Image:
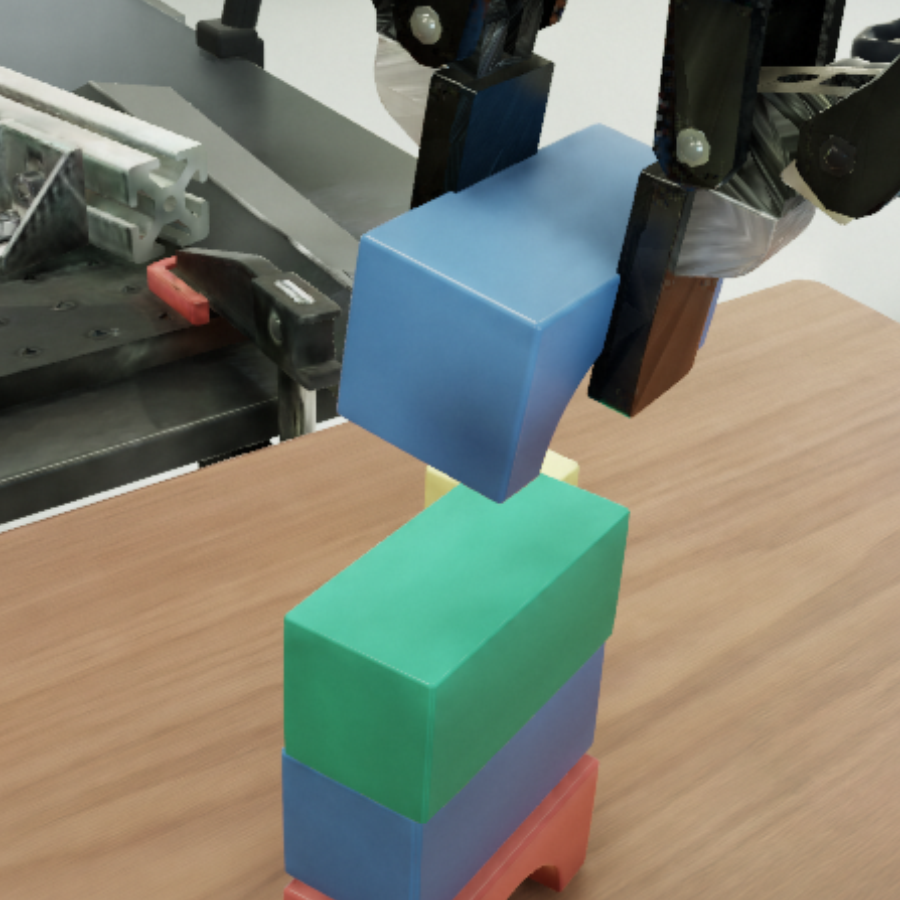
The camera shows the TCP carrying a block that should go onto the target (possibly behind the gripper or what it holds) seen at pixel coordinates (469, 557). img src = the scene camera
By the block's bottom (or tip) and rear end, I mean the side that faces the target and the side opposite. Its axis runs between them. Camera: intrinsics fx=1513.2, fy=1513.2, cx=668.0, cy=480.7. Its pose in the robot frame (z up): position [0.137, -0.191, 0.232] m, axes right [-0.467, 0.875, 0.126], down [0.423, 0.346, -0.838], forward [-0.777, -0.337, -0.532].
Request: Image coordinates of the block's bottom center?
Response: x=534, y=379
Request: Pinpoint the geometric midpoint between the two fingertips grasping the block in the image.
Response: x=543, y=340
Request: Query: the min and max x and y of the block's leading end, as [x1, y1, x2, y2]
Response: [333, 276, 704, 509]
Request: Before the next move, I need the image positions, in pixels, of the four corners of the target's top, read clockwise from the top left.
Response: x=277, y=614, x=497, y=452, x=635, y=508, x=434, y=689
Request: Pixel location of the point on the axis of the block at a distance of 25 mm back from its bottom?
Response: x=564, y=236
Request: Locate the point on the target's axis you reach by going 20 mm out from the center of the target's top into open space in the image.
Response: x=476, y=453
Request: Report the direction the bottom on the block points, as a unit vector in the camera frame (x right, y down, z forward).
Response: [-0.23, 0.78, 0.58]
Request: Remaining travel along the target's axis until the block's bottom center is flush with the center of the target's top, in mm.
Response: 32 mm
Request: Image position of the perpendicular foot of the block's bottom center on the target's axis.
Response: x=481, y=384
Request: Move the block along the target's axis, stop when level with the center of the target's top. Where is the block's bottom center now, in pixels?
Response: x=518, y=550
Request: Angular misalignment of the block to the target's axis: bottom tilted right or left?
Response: left
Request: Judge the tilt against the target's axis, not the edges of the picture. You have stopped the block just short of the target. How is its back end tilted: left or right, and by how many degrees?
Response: Right, 6°
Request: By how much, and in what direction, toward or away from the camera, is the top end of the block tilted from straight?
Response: 5° toward the camera
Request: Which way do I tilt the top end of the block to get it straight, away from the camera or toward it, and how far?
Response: Away from the camera, 5 degrees
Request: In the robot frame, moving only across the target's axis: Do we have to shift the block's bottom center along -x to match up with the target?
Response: no
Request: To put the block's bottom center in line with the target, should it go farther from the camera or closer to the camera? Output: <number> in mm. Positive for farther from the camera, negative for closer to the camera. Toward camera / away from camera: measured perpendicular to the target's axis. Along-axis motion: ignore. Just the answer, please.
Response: -3
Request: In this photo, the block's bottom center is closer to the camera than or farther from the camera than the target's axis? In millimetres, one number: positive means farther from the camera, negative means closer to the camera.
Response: +3
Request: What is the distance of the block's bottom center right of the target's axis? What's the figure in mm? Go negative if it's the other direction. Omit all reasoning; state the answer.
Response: +8
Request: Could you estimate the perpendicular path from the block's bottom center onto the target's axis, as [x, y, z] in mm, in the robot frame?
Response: [6.7, -5.2, 0.0]
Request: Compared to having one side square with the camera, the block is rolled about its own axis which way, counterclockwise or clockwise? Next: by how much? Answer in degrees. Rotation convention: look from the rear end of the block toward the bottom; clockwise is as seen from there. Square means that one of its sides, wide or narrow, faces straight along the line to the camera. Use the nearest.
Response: clockwise, 27 deg
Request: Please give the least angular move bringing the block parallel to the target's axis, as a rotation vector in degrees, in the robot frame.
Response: [7, -1, 0]
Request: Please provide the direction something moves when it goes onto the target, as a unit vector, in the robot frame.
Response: [0.00, 0.00, -1.00]
